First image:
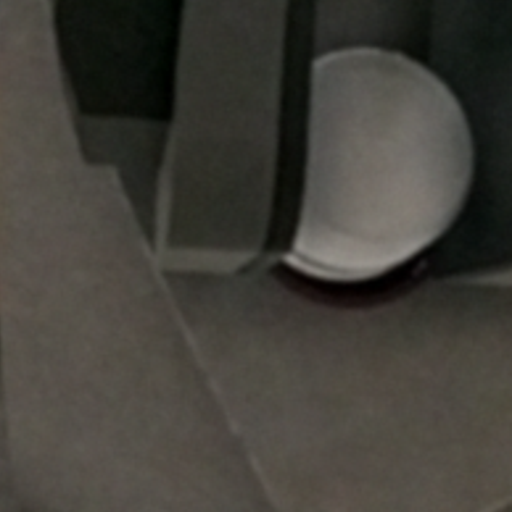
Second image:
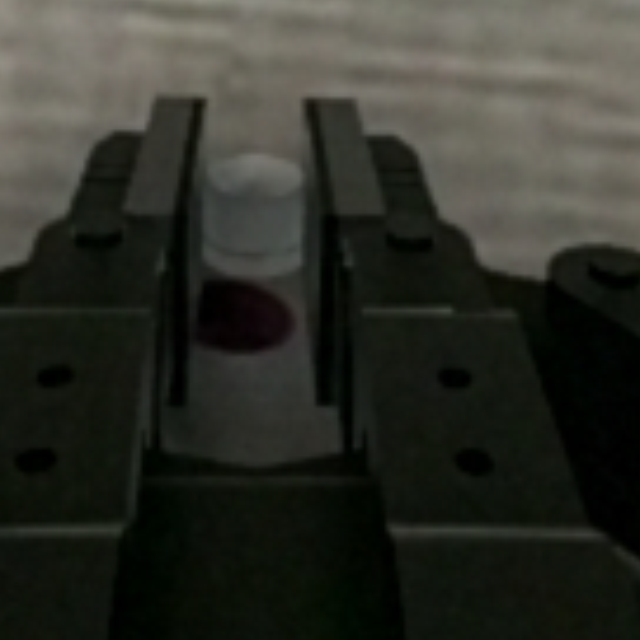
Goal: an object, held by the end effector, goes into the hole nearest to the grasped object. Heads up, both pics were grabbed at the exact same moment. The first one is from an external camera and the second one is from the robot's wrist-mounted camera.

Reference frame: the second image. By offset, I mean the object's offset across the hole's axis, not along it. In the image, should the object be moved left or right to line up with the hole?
Left

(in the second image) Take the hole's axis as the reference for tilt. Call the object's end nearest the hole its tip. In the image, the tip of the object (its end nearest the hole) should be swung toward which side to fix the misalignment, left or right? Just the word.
left

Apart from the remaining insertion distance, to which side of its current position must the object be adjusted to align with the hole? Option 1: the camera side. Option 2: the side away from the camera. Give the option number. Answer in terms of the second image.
1
